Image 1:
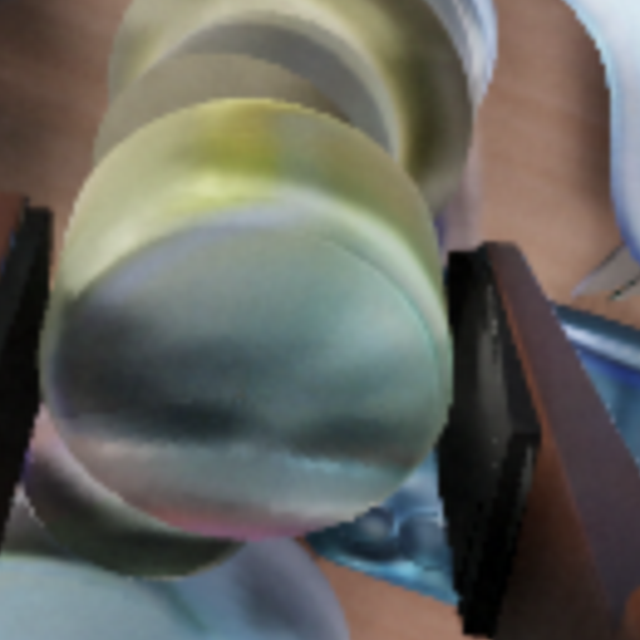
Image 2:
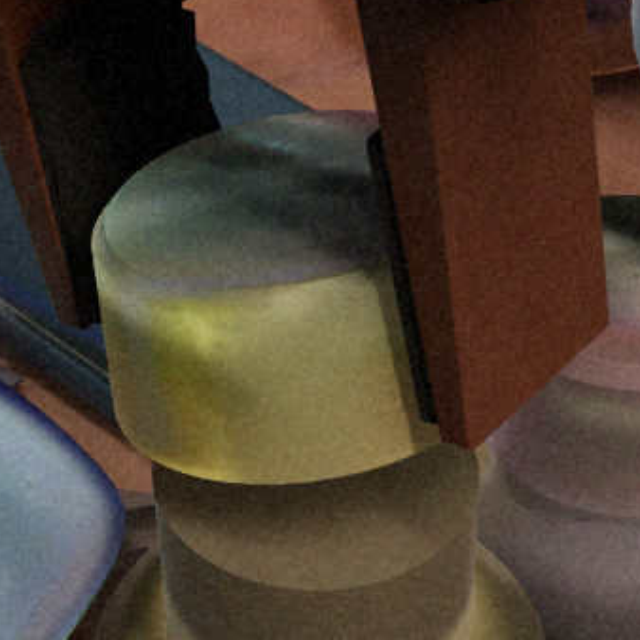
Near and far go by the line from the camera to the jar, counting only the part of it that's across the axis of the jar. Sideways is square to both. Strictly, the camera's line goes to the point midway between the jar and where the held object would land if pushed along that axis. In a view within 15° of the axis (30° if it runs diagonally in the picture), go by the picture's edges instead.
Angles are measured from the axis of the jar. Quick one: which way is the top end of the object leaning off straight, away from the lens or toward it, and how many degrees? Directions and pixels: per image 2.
Away from the lens, 12°
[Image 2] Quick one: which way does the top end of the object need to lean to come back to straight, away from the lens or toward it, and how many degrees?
Toward the lens, 12°
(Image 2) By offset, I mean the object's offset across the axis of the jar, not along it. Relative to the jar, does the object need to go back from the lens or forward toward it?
Forward toward the lens, 8.5 mm.
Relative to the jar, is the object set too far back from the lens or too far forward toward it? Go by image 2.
Too far back from the lens, 8.5 mm.
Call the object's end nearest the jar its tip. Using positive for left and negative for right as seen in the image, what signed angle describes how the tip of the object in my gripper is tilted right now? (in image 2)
-7°
